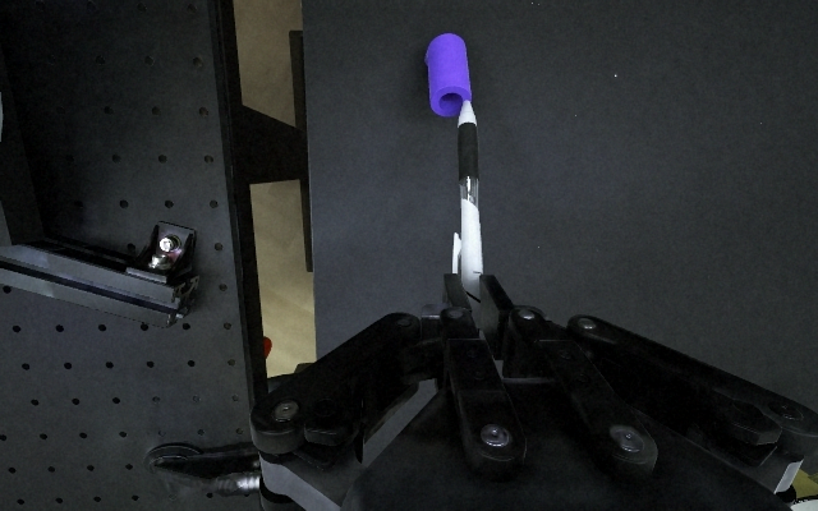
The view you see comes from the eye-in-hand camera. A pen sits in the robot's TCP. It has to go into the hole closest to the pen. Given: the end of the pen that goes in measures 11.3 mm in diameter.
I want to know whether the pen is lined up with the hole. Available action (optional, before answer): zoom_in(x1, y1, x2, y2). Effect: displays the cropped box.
zoom_in(380, 40, 510, 170)
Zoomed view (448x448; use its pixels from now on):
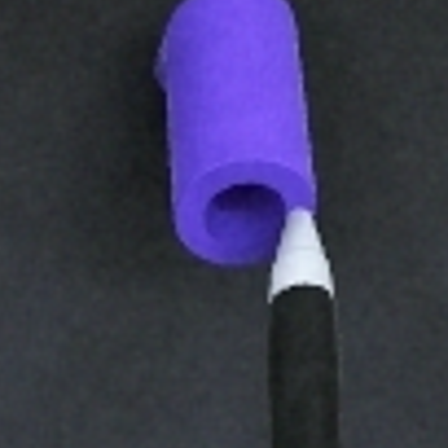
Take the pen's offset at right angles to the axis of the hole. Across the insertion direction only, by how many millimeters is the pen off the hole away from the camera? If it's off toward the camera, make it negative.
+2.0 mm
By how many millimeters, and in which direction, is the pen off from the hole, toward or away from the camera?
2.0 mm away from the camera
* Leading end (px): x=298, y=215
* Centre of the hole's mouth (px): x=244, y=215
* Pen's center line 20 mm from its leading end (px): x=301, y=312
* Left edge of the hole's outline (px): x=203, y=222
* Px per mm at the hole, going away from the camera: 4.5
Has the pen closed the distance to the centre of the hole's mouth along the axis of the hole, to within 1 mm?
Yes
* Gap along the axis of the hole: 0.2 mm
